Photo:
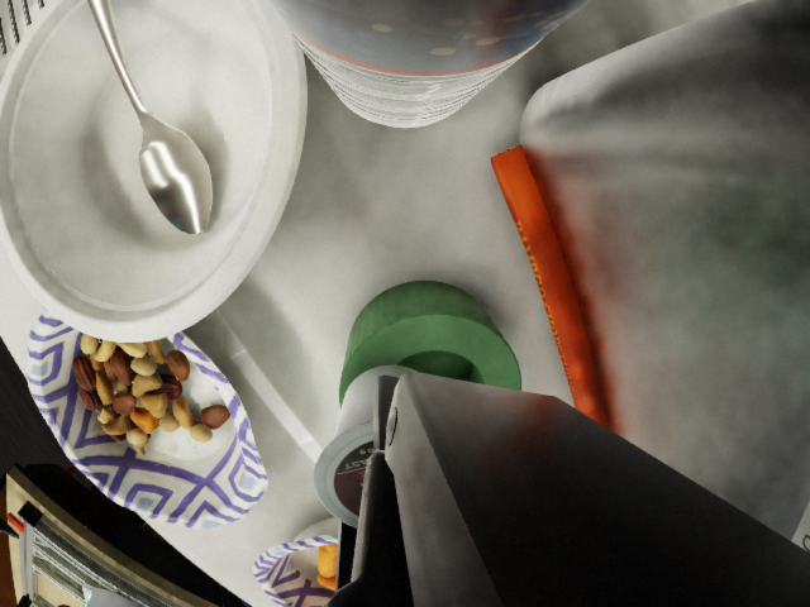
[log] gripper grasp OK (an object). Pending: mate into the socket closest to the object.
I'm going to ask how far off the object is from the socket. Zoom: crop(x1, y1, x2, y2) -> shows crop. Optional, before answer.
crop(290, 270, 580, 560)
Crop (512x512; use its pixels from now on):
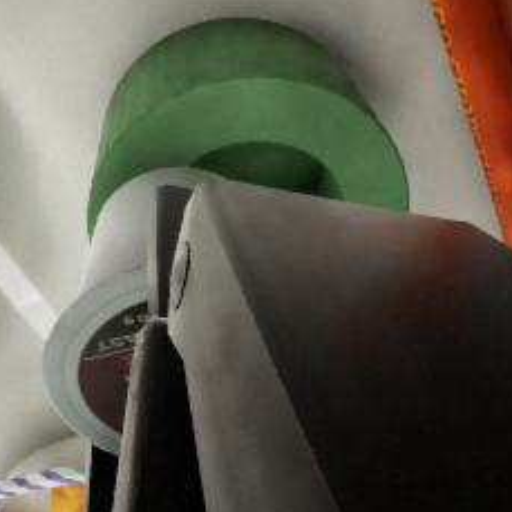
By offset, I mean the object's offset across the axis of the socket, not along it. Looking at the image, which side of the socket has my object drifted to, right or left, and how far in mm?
Left, 16.7 mm
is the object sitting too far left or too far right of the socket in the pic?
too far left
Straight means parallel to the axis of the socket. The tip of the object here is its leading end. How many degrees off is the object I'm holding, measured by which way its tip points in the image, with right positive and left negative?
-2°
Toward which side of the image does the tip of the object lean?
Left
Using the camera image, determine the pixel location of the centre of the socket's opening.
x=251, y=228
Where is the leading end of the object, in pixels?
x=176, y=236
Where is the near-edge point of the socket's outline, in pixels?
x=244, y=141
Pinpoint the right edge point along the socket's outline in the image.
x=347, y=215
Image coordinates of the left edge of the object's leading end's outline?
x=96, y=245
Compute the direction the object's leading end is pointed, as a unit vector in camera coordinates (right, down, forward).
[-0.09, -0.33, 0.94]
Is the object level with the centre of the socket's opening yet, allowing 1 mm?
yes
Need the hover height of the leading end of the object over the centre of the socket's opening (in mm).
0.8 mm
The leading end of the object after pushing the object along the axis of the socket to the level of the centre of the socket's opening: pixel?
x=176, y=234
